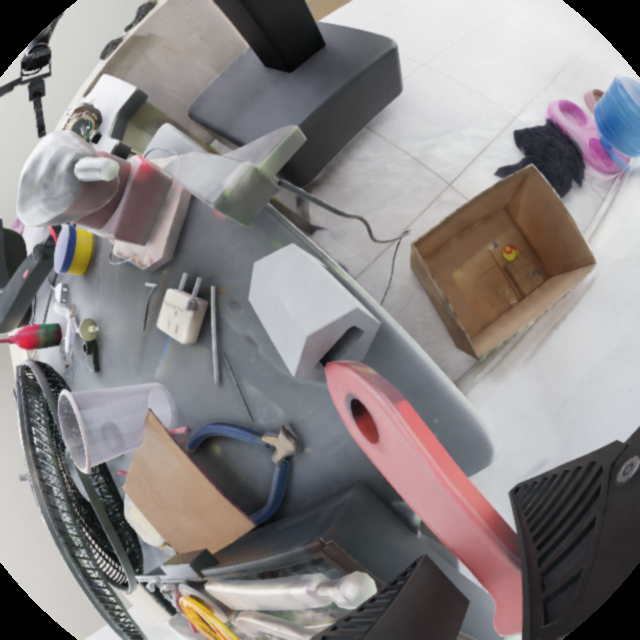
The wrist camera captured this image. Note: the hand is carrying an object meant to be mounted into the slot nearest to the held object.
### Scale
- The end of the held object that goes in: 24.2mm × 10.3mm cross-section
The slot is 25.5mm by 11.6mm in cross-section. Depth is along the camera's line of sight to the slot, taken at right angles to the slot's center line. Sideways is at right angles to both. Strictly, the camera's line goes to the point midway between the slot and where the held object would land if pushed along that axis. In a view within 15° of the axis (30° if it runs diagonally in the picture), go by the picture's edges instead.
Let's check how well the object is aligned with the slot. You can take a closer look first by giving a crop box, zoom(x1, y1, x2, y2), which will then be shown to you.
zoom(230, 280, 480, 530)
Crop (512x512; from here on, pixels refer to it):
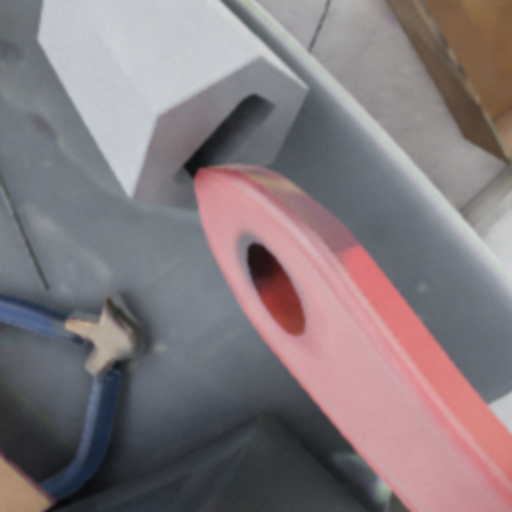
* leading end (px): (210, 170)
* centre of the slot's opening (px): (223, 143)
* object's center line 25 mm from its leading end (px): (281, 259)
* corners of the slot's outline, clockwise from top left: (250, 90), (277, 105), (199, 189), (168, 180)
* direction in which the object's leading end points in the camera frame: [-0.49, -0.56, 0.67]
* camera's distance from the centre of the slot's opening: 11.8 cm
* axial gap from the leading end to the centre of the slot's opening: 3 mm
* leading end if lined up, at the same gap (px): (232, 153)
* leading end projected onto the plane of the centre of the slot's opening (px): (203, 160)
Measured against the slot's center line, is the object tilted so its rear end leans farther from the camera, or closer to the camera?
closer
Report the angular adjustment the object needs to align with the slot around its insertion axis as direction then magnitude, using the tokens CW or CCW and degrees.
CW 22
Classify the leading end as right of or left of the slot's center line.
left
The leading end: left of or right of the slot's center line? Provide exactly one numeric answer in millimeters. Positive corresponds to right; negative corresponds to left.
-6
